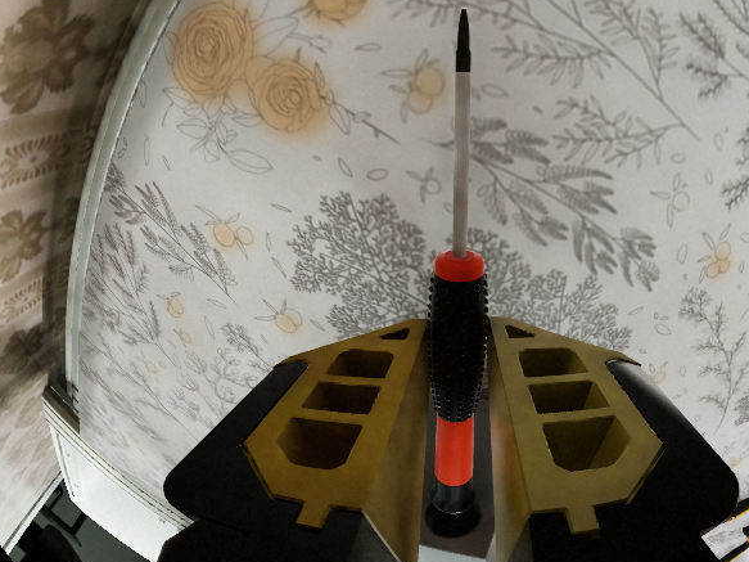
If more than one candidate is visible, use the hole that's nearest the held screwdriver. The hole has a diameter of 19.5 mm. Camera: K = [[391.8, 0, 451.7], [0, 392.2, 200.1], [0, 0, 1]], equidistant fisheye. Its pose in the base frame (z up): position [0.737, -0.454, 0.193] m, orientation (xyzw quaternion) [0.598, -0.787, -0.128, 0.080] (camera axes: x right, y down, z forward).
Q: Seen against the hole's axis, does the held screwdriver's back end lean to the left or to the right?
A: Right

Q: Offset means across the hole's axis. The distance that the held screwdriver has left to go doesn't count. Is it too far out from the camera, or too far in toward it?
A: Too far out from the camera, 5.9 mm.

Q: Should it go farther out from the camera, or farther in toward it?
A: Farther in toward the camera, 5.9 mm.

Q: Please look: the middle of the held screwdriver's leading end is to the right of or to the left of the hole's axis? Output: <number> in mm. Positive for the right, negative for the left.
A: +2.4

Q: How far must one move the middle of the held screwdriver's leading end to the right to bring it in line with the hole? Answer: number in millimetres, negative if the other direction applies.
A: -2.4

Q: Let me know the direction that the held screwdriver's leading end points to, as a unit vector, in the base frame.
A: [-0.96, 0.29, 0.02]

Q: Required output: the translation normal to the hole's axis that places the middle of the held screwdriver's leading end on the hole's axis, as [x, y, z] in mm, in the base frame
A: [0.0, 0.3, 6.4]
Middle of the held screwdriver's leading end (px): (452, 496)
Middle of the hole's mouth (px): (452, 514)
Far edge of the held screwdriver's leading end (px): (446, 479)
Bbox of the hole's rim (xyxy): [424, 492, 481, 538]
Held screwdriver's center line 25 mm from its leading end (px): (454, 458)
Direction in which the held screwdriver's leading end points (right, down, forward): [-0.01, 0.96, 0.28]
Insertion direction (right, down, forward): [0.17, 0.94, 0.29]
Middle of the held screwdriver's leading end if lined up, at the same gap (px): (451, 511)
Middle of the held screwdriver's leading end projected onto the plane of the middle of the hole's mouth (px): (454, 499)
